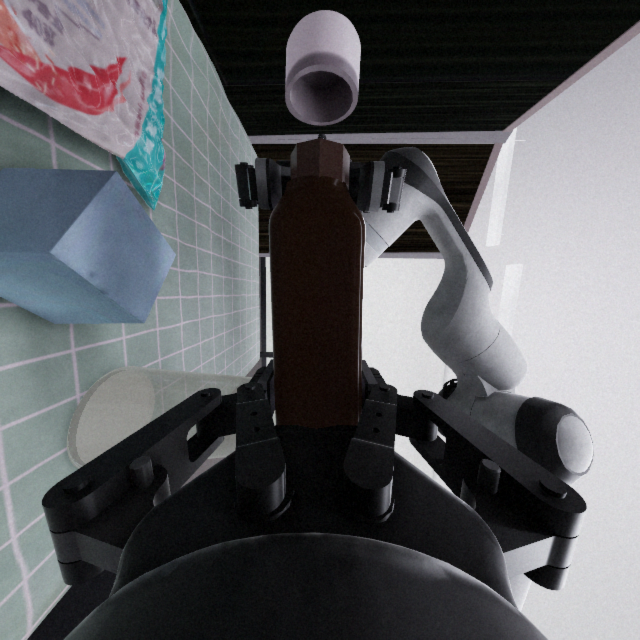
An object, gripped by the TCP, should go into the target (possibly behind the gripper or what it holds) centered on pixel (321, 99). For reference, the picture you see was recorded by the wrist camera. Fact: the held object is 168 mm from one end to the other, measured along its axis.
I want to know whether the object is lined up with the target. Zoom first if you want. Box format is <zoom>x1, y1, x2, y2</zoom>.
<zoom>140, 60, 530, 450</zoom>
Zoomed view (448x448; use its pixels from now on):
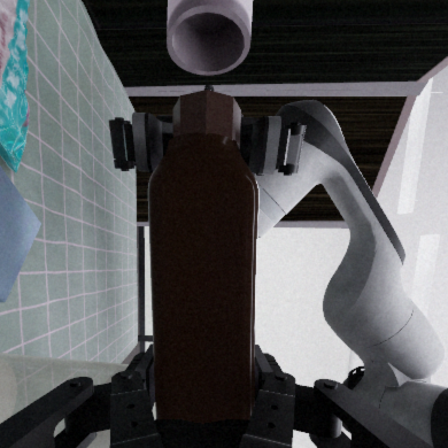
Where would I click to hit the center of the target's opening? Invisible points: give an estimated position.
[208, 45]
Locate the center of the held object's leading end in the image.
[207, 109]
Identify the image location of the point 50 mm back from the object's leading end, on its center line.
[205, 224]
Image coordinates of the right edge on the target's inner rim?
[244, 46]
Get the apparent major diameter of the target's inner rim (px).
72 px
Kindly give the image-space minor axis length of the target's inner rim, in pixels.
58 px
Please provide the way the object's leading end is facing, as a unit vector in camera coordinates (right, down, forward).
[0.01, -0.98, -0.19]
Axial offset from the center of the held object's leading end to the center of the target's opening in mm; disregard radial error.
28 mm
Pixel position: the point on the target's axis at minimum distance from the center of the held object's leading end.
[207, 113]
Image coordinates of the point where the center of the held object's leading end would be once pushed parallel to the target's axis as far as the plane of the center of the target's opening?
[208, 39]
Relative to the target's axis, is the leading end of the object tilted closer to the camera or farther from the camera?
closer
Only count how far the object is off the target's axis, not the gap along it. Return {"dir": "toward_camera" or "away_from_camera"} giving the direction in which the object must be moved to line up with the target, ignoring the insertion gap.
{"dir": "away_from_camera"}
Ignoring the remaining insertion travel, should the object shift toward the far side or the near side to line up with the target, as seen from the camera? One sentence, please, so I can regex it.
It should shift toward the far side.
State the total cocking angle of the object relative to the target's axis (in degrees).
3 degrees
